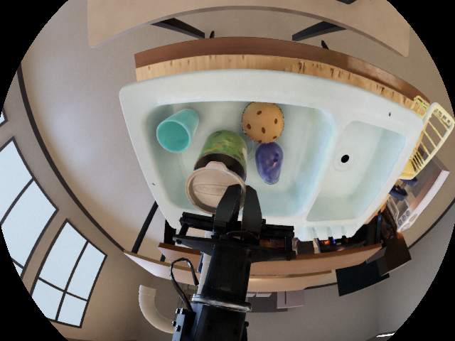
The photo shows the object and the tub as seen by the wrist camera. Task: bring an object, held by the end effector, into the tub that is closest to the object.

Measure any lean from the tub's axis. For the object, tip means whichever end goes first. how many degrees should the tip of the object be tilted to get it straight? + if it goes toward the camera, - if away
+9°
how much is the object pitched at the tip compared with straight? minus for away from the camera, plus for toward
-9°
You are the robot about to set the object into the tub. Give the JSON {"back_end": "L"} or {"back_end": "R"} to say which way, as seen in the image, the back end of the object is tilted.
{"back_end": "L"}
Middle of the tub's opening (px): [219, 174]
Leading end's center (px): [217, 188]
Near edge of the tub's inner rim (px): [224, 154]
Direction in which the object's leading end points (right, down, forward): [0.14, -0.50, 0.86]
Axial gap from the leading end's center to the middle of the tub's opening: 22.1 mm
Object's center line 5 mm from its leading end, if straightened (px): [216, 191]
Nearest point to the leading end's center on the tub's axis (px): [216, 188]
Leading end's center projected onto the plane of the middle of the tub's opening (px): [220, 175]
